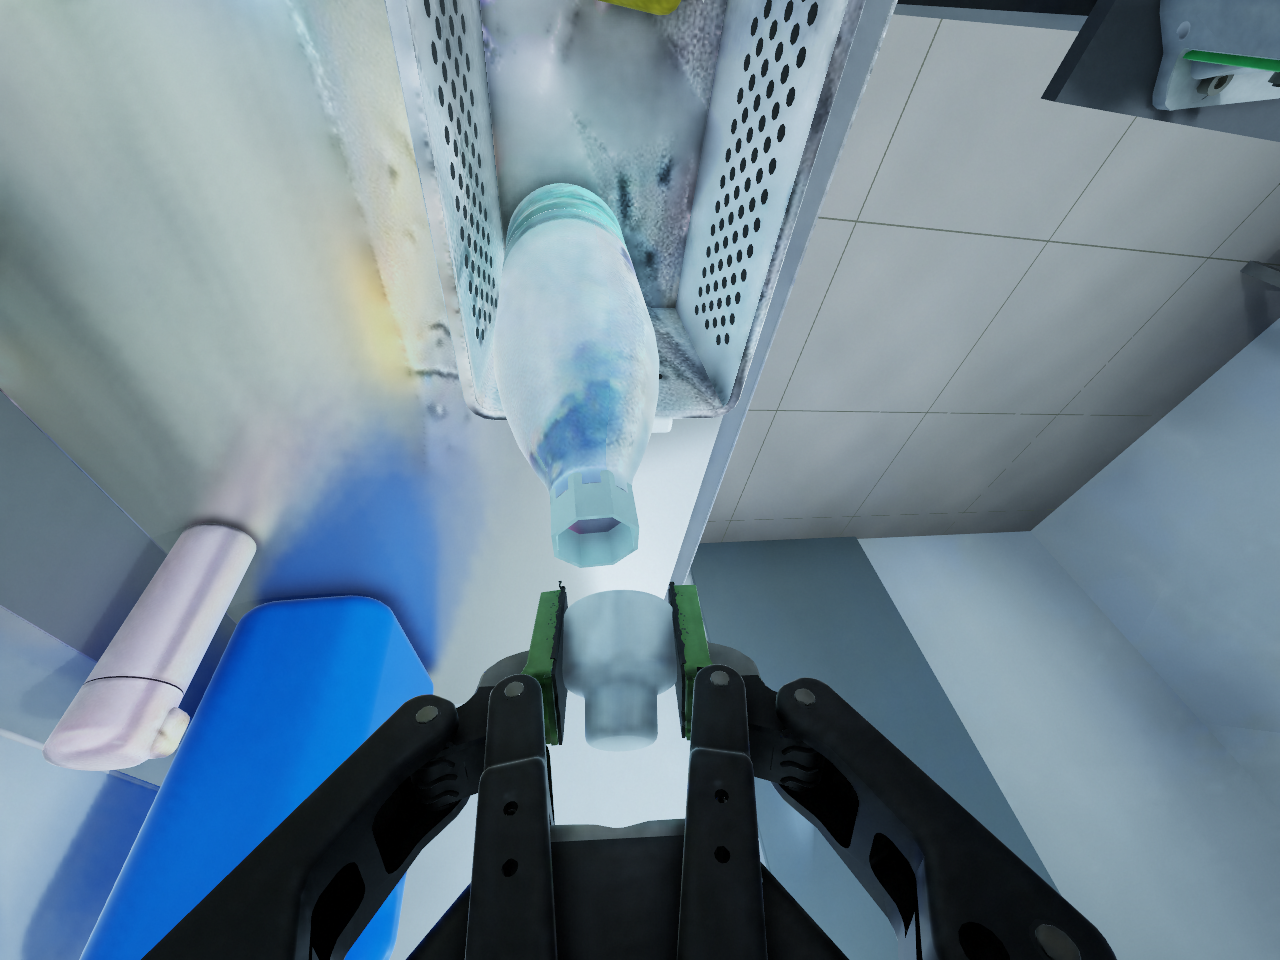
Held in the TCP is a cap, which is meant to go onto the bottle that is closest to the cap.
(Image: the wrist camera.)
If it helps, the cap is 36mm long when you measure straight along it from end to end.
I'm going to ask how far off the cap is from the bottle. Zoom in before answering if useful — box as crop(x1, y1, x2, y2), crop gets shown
crop(450, 450, 790, 790)
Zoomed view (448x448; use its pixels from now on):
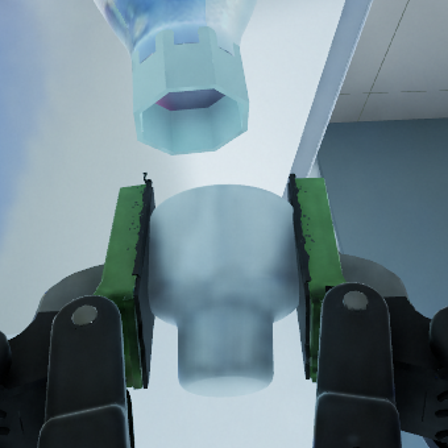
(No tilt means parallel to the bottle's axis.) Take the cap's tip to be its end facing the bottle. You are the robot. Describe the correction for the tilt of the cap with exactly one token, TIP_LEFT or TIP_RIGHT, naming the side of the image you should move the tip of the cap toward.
TIP_LEFT
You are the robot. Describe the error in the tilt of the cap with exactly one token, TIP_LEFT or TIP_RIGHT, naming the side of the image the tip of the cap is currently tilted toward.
TIP_RIGHT
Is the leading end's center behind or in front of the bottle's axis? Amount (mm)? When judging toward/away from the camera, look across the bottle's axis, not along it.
13.6 mm behind
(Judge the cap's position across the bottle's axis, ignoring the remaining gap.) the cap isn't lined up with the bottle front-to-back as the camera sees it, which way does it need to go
forward, toward the camera
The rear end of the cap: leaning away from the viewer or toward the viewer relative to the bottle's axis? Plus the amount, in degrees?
1° away
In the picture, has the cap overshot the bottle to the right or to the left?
It has overshot to the right.
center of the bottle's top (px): (192, 122)
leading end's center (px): (223, 217)
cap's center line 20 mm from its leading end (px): (224, 304)
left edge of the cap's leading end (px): (150, 220)
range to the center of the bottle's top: 15.0 cm
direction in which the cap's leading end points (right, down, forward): [-0.04, -0.74, 0.67]
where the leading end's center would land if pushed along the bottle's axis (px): (215, 151)
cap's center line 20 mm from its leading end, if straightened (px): (234, 302)
